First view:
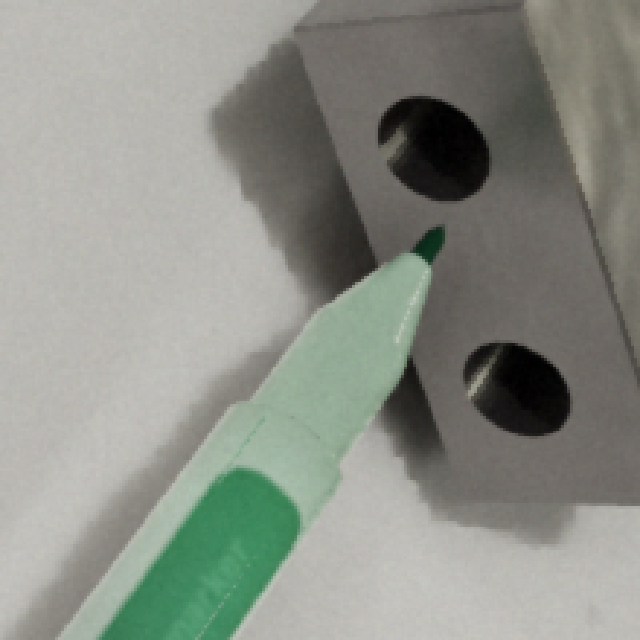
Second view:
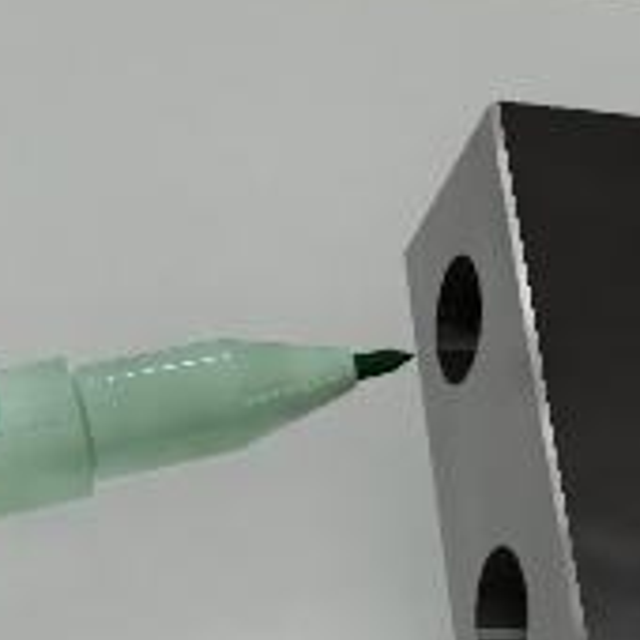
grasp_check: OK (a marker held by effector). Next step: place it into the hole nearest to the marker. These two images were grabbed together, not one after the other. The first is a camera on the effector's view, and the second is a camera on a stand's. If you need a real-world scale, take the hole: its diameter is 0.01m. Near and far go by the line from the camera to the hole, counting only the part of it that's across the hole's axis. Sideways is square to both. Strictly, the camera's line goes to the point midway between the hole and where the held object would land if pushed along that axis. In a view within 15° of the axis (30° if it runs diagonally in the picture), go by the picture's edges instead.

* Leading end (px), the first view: (446, 221)
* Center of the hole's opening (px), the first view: (433, 149)
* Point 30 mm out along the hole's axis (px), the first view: (266, 360)
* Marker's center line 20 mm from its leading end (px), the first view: (318, 401)
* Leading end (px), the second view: (417, 354)
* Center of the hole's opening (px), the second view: (458, 319)
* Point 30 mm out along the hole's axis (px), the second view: (57, 293)
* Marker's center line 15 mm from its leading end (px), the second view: (217, 398)
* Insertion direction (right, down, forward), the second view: [0.93, 0.05, 0.36]
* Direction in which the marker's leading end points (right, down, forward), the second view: [0.93, -0.21, 0.29]
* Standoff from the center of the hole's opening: 4.4 mm
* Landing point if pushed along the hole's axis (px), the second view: (473, 357)
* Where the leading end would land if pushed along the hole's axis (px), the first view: (468, 193)
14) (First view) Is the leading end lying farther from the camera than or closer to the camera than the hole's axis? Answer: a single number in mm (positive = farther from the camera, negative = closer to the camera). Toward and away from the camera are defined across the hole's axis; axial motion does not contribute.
+1.5
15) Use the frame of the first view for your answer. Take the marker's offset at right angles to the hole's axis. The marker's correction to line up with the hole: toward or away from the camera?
Toward
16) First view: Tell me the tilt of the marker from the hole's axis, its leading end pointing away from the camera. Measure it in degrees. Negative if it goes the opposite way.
-15.5
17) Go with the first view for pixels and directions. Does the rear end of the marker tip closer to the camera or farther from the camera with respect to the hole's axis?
Farther
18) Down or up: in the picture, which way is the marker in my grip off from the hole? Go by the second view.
down
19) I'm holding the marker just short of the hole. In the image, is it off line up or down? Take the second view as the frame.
down
